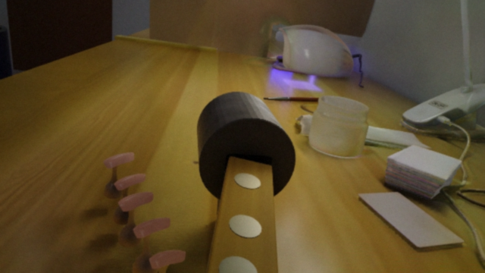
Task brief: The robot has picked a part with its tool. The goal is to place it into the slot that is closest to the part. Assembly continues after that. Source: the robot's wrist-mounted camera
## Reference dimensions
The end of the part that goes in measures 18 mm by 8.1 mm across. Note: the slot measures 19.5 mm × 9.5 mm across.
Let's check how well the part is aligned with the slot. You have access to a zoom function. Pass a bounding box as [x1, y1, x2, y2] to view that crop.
[200, 70, 390, 260]
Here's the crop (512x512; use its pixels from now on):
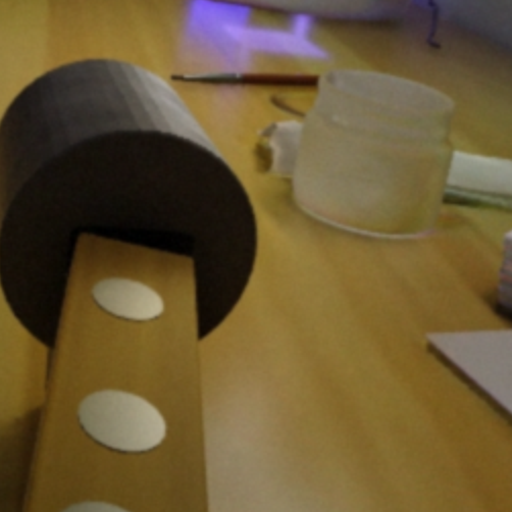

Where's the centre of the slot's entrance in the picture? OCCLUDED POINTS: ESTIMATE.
x=130, y=256

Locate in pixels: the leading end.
x=131, y=264

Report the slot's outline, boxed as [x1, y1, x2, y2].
[64, 224, 195, 286]

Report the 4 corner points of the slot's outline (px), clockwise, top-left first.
x=72, y=224, x=195, y=232, x=185, y=286, x=64, y=279

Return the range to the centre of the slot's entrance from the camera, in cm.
14.0 cm

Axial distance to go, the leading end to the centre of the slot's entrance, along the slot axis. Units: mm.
2.3 mm

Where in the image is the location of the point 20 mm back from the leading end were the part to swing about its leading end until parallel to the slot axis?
x=156, y=334

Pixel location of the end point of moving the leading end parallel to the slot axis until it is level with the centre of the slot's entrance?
x=129, y=257

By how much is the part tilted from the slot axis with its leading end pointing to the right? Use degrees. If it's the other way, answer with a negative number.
11

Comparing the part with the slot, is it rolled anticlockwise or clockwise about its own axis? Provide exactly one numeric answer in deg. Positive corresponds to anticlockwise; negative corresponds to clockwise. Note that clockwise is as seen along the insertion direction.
-5

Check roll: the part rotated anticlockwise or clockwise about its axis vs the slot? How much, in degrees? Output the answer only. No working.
5° clockwise

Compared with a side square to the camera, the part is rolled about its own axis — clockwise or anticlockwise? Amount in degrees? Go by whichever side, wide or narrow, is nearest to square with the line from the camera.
10° clockwise
